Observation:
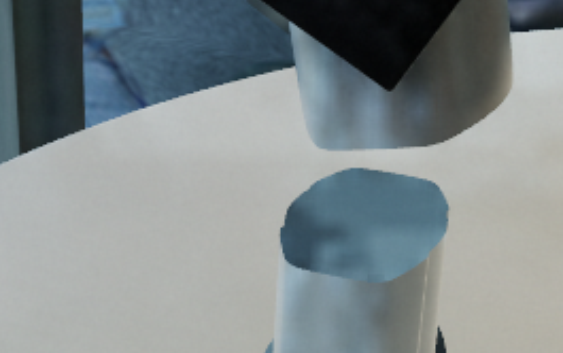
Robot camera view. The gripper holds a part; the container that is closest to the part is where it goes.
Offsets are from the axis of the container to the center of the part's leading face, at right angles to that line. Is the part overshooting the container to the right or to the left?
right
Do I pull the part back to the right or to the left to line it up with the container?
left
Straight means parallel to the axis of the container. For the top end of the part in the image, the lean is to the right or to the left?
left
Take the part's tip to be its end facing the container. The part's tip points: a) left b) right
b
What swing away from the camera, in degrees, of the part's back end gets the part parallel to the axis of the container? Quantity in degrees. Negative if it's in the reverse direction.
-4
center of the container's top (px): (367, 218)
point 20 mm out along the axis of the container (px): (377, 99)
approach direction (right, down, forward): [-0.06, 0.88, 0.48]
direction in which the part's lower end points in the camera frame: [0.14, 0.91, 0.40]
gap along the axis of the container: 20.9 mm
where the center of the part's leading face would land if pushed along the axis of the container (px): (398, 219)
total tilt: 12°
